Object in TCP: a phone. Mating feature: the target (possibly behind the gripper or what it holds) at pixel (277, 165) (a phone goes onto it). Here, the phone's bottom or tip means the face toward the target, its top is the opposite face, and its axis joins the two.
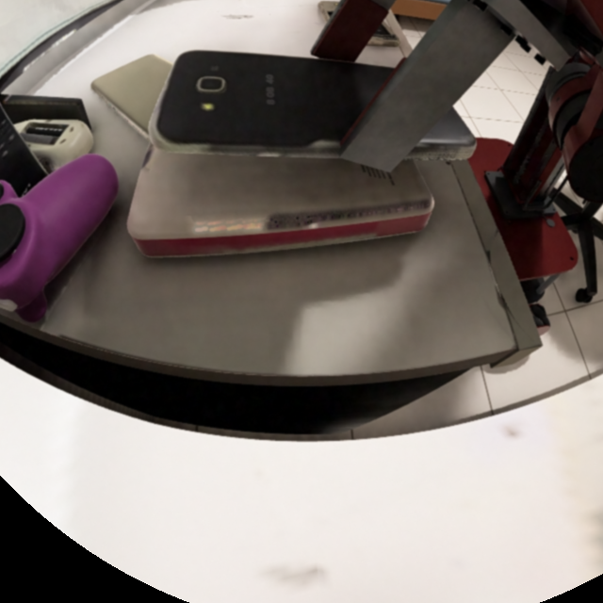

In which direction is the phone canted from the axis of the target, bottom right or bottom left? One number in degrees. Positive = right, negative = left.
-6
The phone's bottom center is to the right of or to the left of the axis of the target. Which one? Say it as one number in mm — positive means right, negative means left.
18.9
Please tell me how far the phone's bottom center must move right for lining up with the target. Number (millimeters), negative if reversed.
-18.9
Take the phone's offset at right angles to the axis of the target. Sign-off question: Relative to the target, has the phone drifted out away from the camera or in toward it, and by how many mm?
Out away from the camera, 6.5 mm
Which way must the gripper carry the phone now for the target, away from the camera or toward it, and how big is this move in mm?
Toward the camera, 6.5 mm.
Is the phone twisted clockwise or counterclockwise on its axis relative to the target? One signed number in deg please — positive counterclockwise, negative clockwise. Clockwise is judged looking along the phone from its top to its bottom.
-1
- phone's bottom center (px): [318, 106]
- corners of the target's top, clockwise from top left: [152, 132], [391, 120], [433, 199], [127, 224]
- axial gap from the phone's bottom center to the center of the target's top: 32.0 mm
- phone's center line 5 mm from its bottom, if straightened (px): [319, 97]
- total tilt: 6°
